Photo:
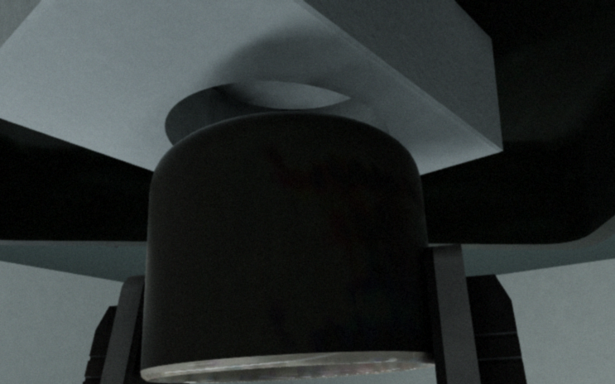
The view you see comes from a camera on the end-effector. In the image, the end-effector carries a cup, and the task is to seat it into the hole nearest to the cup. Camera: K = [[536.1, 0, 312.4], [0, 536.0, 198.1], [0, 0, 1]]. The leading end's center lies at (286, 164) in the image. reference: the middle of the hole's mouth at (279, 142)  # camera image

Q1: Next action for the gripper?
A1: Tilt the cup's back end 4.7° left, pivoting on its leading end. Move the cup 2 mm left and 18 mm away from the camera. Then guide it straight in.

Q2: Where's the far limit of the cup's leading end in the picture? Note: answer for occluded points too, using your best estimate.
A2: (283, 204)

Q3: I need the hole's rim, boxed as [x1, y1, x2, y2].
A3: [164, 81, 389, 183]

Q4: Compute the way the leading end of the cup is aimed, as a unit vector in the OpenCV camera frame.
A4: [-0.05, -0.94, 0.35]

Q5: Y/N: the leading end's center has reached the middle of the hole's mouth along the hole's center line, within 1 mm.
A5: No

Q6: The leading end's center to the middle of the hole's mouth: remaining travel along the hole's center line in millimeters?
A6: 14 mm

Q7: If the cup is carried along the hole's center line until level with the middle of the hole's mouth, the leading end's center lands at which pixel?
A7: (289, 108)

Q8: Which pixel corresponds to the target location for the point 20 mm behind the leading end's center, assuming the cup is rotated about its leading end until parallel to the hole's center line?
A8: (282, 252)
